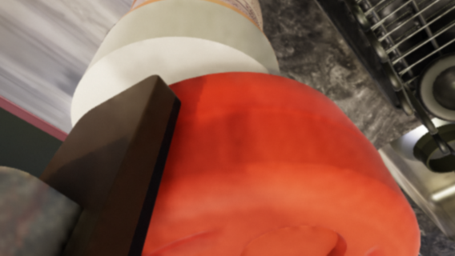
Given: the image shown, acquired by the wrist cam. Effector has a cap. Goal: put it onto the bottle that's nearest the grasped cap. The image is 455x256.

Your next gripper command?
Tilt the cap's back end 4° left and 3° farther from the camera, pivoting on its leading end. Shift the cap 14.3 mm left and 6.8 mm closer to the camera. Then push it straight on.
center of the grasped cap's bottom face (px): (229, 180)
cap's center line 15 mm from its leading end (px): (236, 224)
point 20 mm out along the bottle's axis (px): (177, 186)
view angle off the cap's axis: 48°
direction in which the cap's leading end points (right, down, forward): [-0.09, -0.55, 0.83]
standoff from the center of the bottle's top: 11.8 mm
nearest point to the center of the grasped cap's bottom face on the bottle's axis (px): (180, 163)
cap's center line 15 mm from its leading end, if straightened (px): (232, 226)
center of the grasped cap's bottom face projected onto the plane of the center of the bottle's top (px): (227, 152)
